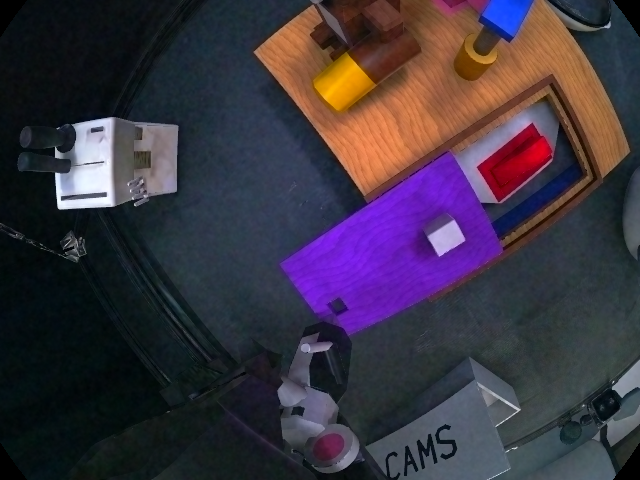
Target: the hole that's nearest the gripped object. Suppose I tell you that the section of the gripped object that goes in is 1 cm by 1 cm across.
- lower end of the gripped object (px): [331, 318]
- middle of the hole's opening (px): [337, 307]
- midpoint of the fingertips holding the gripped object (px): [296, 390]
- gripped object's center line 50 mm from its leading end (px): [317, 376]
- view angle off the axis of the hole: 32 degrees
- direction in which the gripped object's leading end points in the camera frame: [0.17, -0.26, 0.95]
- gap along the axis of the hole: 26 mm
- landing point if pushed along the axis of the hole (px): [340, 299]
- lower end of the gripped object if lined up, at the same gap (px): [328, 326]
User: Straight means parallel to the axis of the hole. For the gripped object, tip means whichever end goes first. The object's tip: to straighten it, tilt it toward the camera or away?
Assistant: Toward, by 2°.
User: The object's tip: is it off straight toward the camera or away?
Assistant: Away, by 2°.
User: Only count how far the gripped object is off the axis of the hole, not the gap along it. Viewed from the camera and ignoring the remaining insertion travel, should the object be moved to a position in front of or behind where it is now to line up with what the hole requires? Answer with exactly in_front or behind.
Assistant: behind
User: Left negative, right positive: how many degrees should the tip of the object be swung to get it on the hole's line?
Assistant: 6°
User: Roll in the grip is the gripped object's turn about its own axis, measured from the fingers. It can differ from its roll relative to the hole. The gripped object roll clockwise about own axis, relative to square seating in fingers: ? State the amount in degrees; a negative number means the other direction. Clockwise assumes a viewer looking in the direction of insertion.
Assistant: 9
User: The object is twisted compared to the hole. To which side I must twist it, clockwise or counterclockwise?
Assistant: Counterclockwise
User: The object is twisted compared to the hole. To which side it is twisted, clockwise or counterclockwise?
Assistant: Clockwise
